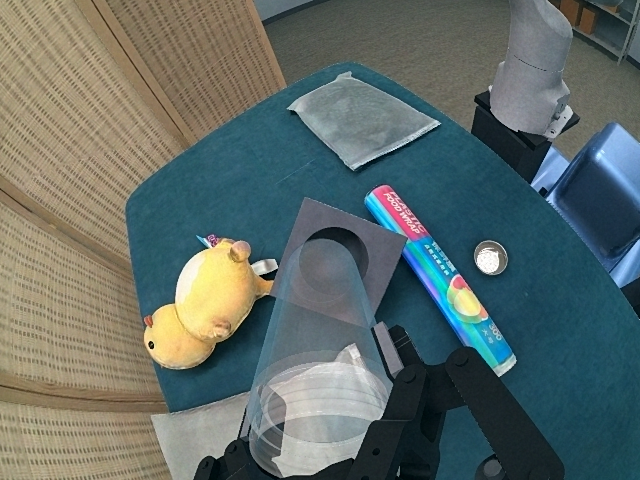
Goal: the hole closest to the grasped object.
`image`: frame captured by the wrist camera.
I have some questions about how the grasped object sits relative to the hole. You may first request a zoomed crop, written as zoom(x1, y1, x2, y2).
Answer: zoom(200, 130, 540, 470)
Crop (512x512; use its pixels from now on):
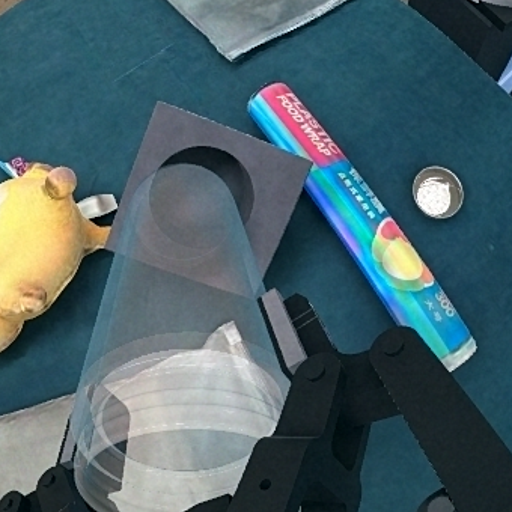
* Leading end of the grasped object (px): (182, 213)
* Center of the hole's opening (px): (201, 198)
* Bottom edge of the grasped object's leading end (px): (182, 259)
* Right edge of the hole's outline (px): (253, 198)
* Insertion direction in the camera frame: [-0.01, -0.14, 0.99]
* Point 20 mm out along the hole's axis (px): (203, 205)

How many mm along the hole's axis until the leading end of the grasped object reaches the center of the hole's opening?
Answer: Can't tell exactly when looking along the axis: about 1 to 30 mm. A side view would settle it.
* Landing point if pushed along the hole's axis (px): (182, 207)

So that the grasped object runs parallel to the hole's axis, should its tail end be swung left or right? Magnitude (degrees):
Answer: 0°

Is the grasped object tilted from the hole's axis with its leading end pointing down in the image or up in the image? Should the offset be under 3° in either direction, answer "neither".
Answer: Up

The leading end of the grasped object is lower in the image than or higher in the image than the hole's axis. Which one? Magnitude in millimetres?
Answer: Lower, 6.0 mm

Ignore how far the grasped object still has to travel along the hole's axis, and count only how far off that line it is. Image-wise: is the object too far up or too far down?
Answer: Too far down

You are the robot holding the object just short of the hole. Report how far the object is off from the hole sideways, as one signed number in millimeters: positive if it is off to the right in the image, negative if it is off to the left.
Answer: -13.2 mm
